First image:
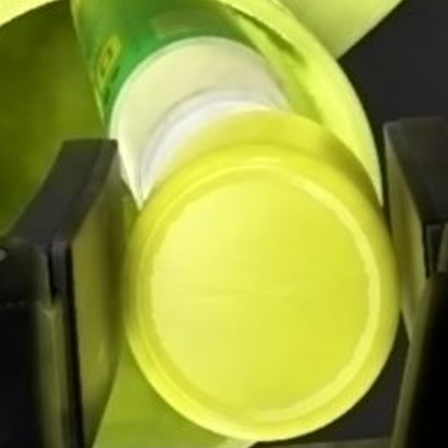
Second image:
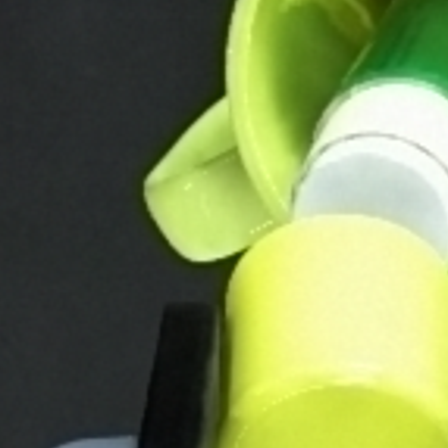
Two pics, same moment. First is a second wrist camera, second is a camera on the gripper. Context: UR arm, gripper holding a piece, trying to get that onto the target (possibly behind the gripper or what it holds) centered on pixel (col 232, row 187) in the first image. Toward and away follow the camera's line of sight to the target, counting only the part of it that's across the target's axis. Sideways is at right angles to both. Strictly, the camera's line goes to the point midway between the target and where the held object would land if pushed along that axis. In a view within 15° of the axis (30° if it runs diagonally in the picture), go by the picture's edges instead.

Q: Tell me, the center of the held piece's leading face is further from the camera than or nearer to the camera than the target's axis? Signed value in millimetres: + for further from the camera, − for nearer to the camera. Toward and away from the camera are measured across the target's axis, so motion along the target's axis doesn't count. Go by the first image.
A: -1.6
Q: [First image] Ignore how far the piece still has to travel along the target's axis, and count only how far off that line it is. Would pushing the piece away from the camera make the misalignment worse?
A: No
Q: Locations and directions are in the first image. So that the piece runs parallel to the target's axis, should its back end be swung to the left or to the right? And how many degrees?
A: right, 6.8°
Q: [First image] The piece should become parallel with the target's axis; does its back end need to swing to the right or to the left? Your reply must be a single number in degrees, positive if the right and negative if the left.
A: 6.8
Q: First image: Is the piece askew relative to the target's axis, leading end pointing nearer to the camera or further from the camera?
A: further
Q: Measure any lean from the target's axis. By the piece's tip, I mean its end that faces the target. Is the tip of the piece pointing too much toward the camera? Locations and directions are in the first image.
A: No
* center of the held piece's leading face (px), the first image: (264, 232)
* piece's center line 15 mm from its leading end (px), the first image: (261, 260)
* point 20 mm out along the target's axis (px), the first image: (262, 246)
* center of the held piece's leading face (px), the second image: (340, 303)
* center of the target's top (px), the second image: (371, 230)
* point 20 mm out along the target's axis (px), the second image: (343, 291)
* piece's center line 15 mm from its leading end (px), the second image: (341, 380)
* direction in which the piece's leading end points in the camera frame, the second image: [-0.01, -0.55, 0.84]
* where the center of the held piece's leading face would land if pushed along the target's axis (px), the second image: (369, 240)
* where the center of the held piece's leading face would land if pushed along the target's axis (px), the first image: (233, 174)
